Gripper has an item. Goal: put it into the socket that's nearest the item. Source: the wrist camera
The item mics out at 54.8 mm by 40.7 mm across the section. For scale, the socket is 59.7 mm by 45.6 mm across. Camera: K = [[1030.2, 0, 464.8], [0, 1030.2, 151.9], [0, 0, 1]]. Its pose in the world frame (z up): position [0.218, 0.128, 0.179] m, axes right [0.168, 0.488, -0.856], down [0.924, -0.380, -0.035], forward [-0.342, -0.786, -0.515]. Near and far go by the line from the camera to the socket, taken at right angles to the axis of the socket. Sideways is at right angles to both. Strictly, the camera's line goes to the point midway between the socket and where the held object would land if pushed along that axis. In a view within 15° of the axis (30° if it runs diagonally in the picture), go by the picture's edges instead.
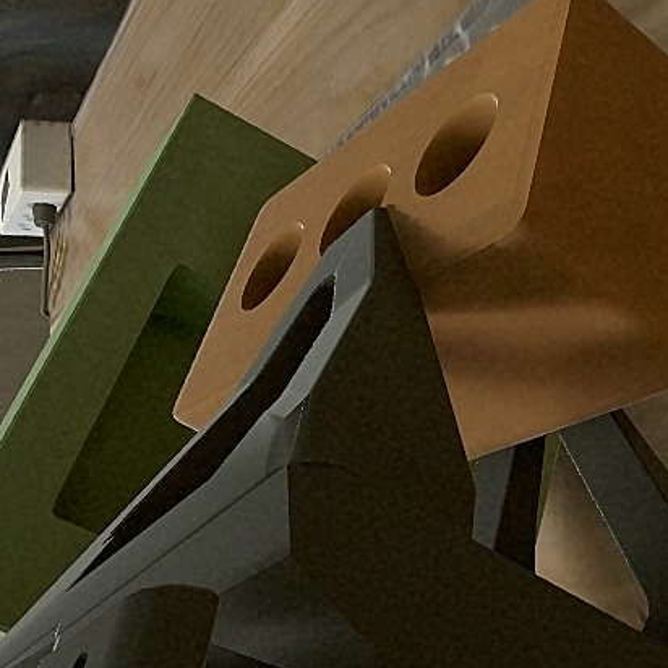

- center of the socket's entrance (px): [211, 421]
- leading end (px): [295, 349]
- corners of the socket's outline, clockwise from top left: [176, 261], [345, 346], [250, 597], [48, 513]
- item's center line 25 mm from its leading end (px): [362, 313]
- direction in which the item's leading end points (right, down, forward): [-0.64, 0.41, 0.65]
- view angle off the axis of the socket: 19°
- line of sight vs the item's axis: 36°
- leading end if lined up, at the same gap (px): [246, 401]
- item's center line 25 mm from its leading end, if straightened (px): [342, 320]

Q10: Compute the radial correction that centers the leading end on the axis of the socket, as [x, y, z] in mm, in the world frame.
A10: [9.8, 0.0, 11.8]

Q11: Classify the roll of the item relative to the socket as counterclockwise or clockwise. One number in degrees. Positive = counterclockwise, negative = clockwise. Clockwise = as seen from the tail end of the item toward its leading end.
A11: -1

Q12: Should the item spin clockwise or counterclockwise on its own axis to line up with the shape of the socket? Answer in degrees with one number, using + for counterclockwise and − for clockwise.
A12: 1

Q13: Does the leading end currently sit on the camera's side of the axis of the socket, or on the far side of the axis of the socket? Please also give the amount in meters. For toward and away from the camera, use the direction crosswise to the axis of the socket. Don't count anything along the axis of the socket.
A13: 0.0149 m to the far side

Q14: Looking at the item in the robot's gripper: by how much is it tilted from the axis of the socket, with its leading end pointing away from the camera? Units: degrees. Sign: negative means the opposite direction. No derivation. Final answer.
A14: -11

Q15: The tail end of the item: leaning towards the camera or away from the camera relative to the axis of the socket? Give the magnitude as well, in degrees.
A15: 11° away

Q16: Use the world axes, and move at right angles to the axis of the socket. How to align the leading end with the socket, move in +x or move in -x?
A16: +x

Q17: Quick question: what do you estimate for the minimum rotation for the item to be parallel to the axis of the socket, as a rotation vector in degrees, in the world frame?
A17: [11, 0, -3]
